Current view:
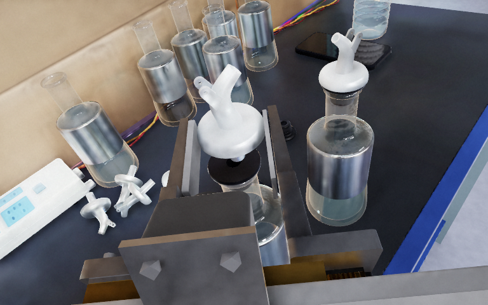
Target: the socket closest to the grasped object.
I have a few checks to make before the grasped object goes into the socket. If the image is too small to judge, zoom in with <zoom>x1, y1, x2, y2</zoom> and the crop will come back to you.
<zoom>170, 100, 280, 210</zoom>
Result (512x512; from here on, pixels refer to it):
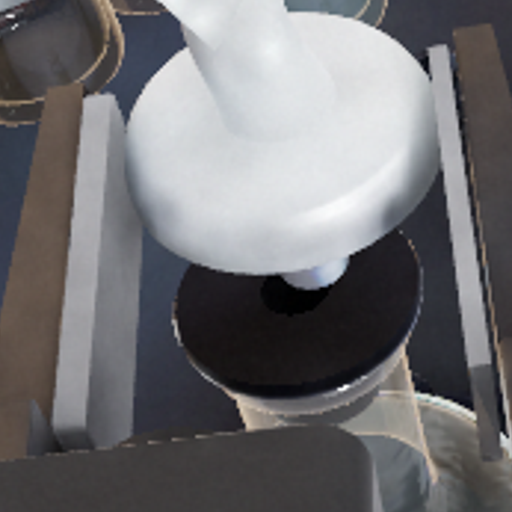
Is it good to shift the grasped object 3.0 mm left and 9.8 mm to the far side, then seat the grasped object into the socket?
Not yet. Tilt the grasped object's top 3.9° to the far side, pivoting on its leading end. Then make that move, and push it straight in.
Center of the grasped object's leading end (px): x=313, y=264
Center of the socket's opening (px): x=295, y=288
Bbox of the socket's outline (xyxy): [260, 262, 330, 315]
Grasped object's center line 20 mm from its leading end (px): x=283, y=146
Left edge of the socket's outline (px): x=260, y=298
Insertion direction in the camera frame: [0.17, 0.70, 0.70]
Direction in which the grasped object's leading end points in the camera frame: [0.15, 0.65, 0.74]
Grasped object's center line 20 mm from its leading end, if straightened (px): x=279, y=138
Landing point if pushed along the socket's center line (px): x=333, y=335
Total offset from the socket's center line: 10.3 mm
